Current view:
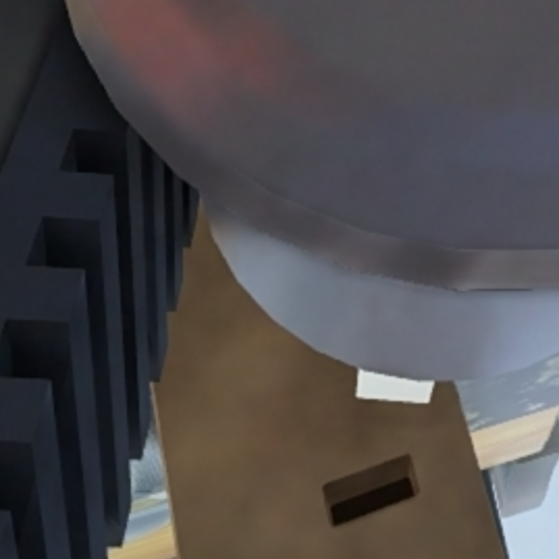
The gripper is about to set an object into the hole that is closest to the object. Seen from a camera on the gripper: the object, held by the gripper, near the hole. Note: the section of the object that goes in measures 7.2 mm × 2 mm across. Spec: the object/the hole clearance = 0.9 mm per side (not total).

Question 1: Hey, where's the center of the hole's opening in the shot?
[371, 489]
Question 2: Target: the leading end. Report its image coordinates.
[393, 390]
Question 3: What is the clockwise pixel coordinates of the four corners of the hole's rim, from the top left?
[320, 485], [410, 452], [420, 493], [330, 528]
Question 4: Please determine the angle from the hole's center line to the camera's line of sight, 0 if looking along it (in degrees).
7°
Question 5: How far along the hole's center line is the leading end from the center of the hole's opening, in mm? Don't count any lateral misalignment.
Hard to tell when looking along the axis: about 0 to 7 mm. A side view would help.
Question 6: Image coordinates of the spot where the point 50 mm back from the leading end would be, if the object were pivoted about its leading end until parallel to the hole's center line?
[388, 244]
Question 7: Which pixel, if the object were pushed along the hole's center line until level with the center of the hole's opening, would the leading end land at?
[393, 396]
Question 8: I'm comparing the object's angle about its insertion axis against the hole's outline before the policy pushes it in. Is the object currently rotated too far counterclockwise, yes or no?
No.
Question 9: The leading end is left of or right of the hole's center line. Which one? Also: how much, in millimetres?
Right, 1.7 mm
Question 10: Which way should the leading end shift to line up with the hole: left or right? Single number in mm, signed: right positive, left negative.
-1.7
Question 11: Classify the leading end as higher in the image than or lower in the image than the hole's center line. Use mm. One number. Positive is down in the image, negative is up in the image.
-8.2
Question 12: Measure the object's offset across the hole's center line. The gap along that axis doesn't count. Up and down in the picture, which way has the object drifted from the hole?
Up
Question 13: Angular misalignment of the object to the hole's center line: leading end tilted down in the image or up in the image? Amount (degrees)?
Down, 4°
